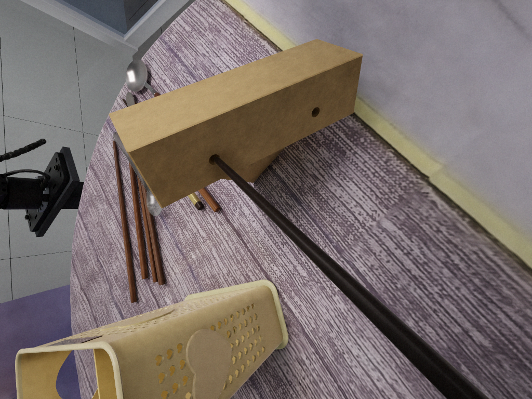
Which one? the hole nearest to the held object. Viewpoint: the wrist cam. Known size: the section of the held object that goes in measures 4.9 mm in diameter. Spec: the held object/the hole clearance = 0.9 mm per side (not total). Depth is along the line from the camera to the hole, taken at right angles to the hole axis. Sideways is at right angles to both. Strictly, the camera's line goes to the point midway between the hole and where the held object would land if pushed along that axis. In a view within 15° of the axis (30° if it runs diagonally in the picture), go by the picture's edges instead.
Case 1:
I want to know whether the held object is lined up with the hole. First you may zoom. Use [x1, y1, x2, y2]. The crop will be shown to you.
[170, 110, 270, 210]
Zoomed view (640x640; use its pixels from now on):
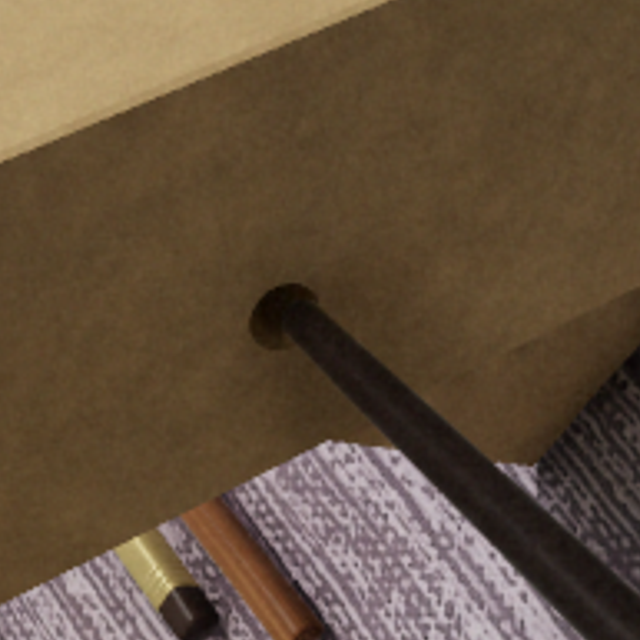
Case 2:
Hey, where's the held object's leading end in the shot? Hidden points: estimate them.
[296, 314]
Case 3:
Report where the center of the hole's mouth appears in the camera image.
[285, 317]
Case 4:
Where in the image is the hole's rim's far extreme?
[304, 340]
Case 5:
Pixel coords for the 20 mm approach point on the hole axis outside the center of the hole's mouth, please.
[393, 442]
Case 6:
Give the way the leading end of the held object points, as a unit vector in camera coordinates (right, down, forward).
[-0.60, -0.55, 0.58]
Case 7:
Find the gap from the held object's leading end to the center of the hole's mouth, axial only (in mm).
1.3 mm
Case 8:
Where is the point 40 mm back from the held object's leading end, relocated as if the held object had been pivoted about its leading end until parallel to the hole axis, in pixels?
[538, 591]
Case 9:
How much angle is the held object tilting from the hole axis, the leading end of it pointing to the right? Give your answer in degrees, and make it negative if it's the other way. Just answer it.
-3
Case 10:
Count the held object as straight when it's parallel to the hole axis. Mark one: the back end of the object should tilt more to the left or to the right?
left
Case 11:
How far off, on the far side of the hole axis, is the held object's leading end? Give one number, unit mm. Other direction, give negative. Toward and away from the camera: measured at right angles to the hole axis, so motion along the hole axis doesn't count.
-0.5
